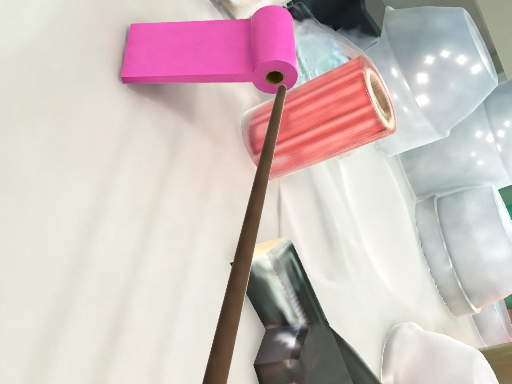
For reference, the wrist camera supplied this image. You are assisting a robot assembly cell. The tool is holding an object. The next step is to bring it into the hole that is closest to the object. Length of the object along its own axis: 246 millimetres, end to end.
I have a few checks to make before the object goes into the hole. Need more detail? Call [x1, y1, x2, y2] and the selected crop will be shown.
[240, 40, 340, 140]
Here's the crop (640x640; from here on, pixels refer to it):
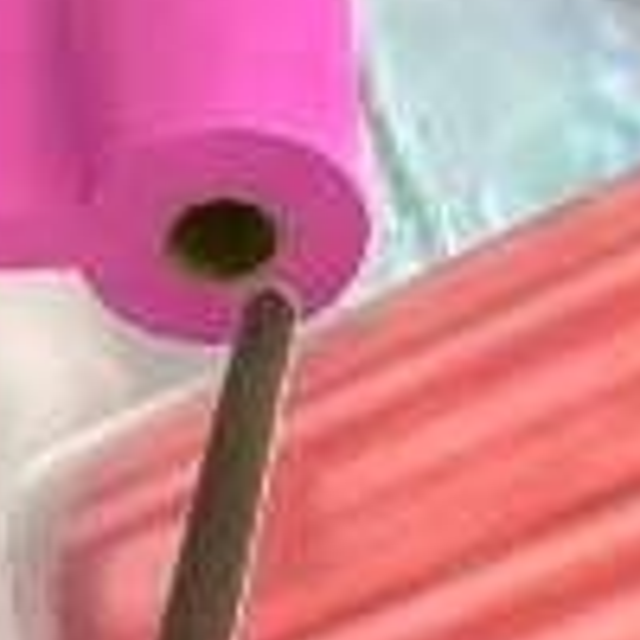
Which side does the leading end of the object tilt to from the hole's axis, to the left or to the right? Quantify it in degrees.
Right, 11°
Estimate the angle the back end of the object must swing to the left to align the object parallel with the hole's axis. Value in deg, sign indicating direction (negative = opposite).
-11
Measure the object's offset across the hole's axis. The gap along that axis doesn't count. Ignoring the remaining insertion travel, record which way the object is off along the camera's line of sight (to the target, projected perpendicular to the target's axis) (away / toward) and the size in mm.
Toward, 2 mm
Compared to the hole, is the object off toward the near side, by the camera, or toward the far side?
Toward the near side, 2 mm.
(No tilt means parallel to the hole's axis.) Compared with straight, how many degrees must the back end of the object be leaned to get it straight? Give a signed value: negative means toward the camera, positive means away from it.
+8°
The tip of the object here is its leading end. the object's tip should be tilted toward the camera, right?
yes
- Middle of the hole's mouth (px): [222, 240]
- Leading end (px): [273, 301]
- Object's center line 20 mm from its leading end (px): [230, 488]
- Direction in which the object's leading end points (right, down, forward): [0.17, -0.75, 0.64]
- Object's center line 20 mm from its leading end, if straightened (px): [288, 518]
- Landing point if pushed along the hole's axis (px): [267, 218]
